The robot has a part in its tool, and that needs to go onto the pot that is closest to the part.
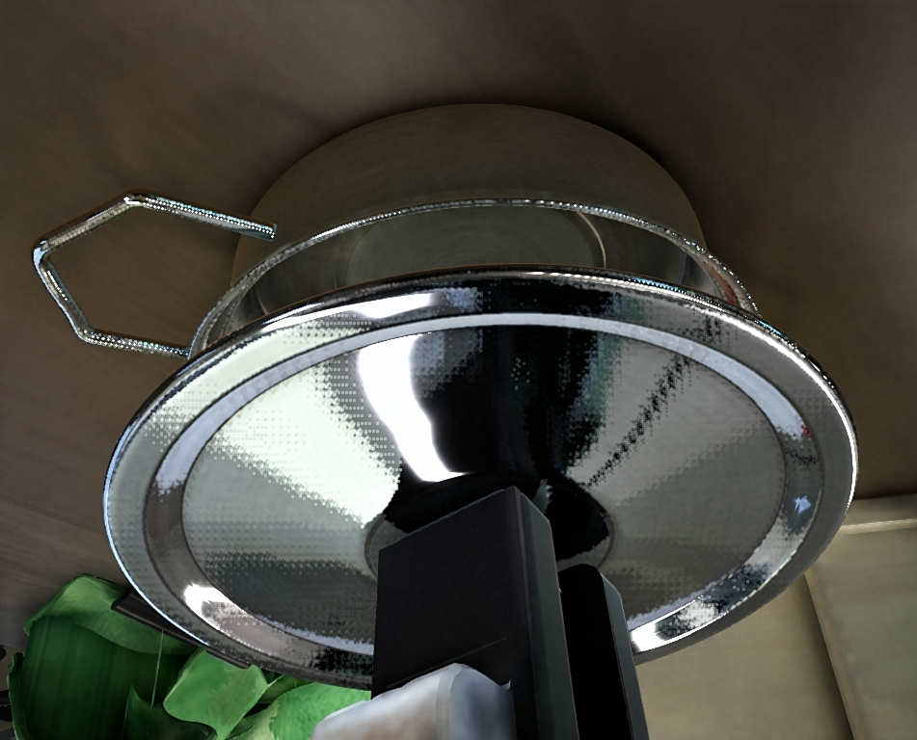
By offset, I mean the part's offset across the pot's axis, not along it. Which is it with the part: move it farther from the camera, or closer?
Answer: Move it farther from the camera, 18.5 mm.
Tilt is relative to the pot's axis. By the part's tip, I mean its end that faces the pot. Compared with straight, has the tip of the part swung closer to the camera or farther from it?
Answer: farther
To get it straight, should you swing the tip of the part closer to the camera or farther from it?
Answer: closer
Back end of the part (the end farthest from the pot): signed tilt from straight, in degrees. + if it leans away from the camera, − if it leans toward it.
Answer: -8°
